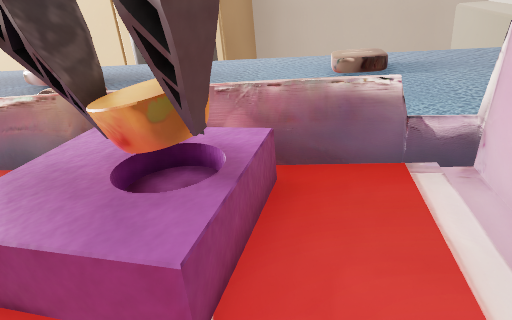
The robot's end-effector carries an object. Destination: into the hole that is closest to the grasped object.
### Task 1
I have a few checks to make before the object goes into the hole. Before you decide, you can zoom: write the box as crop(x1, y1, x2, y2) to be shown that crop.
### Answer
crop(40, 40, 240, 240)
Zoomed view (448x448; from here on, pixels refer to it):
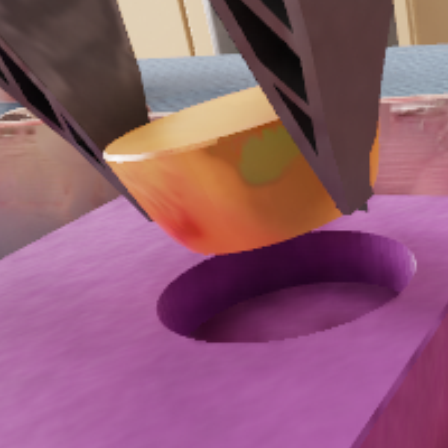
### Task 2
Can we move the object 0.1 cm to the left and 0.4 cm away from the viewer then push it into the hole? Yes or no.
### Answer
No. That move goes the wrong way. Swing the object's tail end 8° to the right and 4° toward the viewer, pivoting on its bottom. Shift the object 0.1 cm to the left and 0.4 cm toward the viewer. Then guide it straight in.
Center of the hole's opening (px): (289, 279)
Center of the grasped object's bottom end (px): (280, 212)
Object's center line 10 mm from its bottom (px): (258, 150)
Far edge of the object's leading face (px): (276, 188)
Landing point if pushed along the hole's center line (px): (291, 267)
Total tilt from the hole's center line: 9°
